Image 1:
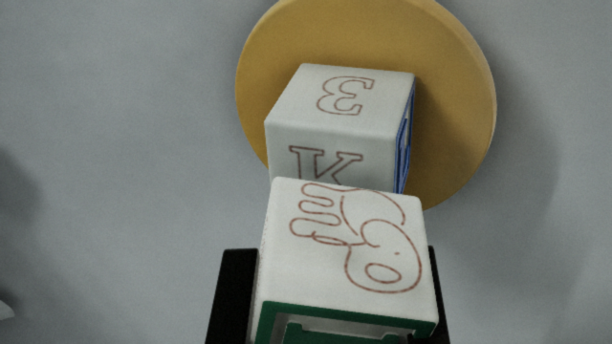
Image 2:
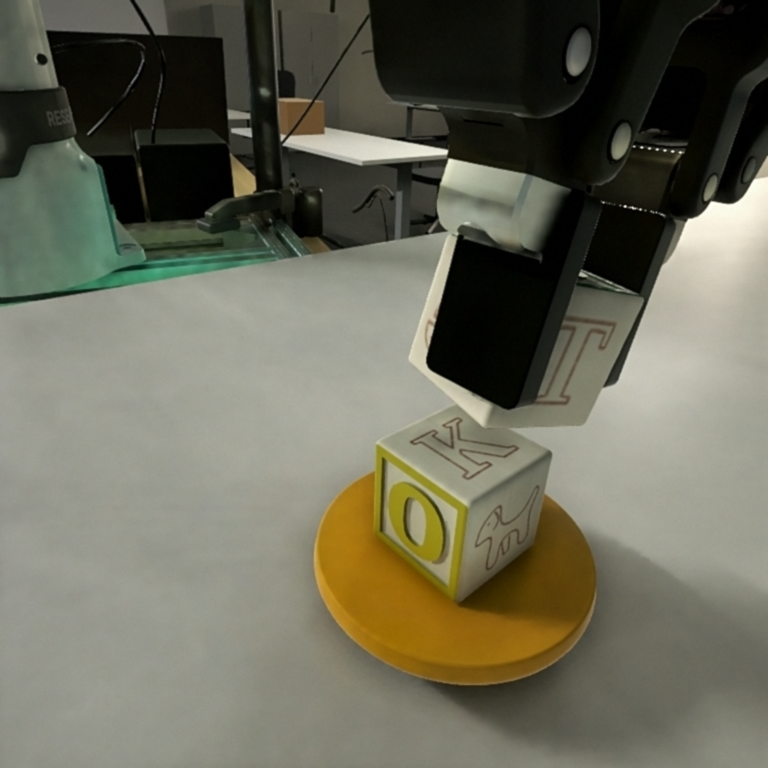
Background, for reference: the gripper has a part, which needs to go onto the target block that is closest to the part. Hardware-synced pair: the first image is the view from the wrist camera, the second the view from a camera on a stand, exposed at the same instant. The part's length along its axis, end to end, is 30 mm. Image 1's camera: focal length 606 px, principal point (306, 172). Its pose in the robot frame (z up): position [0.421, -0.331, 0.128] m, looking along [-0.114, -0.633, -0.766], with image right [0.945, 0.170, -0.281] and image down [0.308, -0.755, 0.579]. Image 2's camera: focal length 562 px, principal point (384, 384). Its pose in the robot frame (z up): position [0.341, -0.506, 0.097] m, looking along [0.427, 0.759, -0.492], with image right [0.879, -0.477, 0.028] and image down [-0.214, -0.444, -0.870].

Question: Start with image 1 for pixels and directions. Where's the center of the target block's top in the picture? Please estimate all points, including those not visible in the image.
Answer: (328, 182)
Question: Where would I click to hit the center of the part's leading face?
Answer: (333, 233)
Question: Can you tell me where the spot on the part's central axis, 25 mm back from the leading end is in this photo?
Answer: (333, 333)
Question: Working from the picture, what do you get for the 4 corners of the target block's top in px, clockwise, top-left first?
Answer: (261, 119), (397, 135), (391, 241), (271, 221)
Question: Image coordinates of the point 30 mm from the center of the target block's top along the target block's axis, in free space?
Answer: (289, 273)
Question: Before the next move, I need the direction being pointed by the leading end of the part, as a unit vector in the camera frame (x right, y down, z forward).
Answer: [0.03, -0.66, 0.75]
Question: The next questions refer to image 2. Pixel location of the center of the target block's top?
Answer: (464, 445)
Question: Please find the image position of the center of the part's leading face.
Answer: (493, 393)
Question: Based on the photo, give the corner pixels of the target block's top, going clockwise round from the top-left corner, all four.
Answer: (373, 439), (459, 398), (556, 450), (470, 507)
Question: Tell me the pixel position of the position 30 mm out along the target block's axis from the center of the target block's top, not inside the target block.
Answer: (478, 328)
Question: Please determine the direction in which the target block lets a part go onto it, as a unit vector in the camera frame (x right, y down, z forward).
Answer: [-0.03, 0.87, 0.49]
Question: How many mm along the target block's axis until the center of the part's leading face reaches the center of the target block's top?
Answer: 13.7 mm
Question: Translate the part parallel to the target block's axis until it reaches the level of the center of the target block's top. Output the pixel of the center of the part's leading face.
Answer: (486, 443)
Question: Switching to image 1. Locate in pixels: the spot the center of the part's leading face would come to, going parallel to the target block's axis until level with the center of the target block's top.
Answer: (347, 195)
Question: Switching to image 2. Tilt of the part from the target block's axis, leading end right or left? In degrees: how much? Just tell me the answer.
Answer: Left, 13°
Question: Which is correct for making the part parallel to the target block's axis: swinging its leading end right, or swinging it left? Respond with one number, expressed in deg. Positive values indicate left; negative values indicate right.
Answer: -13
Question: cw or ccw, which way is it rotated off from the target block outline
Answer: cw
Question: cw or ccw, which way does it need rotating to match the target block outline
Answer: ccw
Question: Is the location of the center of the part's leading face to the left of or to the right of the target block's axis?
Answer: Right
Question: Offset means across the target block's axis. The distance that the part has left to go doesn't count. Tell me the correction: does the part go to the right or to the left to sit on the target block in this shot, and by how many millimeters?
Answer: To the left, 5.0 millimeters
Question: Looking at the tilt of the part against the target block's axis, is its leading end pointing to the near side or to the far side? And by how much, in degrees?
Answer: Near side, 8°
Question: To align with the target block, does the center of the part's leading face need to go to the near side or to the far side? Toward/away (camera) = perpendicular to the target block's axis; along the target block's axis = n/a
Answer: Near side
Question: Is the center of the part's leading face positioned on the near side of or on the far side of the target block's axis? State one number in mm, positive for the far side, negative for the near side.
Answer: 1.9
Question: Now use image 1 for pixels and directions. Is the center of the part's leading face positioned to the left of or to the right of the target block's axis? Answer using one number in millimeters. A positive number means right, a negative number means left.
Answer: 5.2
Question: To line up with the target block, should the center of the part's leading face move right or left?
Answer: Left
